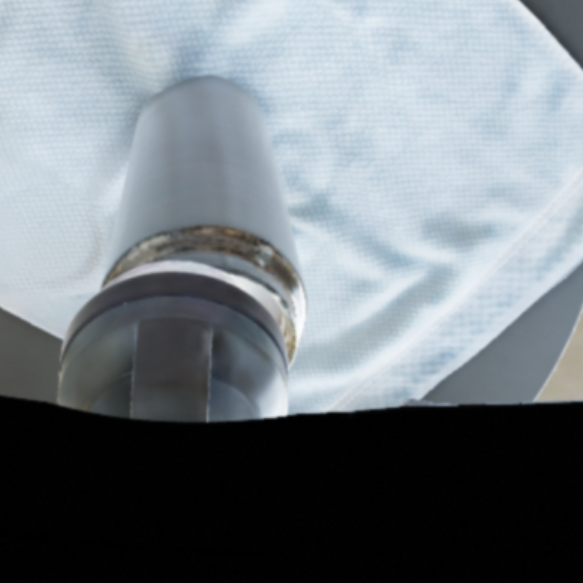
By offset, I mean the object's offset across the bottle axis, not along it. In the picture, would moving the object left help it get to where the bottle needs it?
No
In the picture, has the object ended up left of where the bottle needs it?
Yes
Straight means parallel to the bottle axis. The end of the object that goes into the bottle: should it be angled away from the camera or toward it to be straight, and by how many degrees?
Toward the camera, 5°
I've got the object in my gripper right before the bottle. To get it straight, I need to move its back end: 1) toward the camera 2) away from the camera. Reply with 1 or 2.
2
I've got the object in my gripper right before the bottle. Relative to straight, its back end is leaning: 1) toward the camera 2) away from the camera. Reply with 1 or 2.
1
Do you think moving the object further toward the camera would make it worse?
Yes
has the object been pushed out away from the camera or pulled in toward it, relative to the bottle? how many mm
pulled in toward the camera, 8 mm
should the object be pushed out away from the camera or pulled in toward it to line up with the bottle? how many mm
pushed out away from the camera, 8 mm
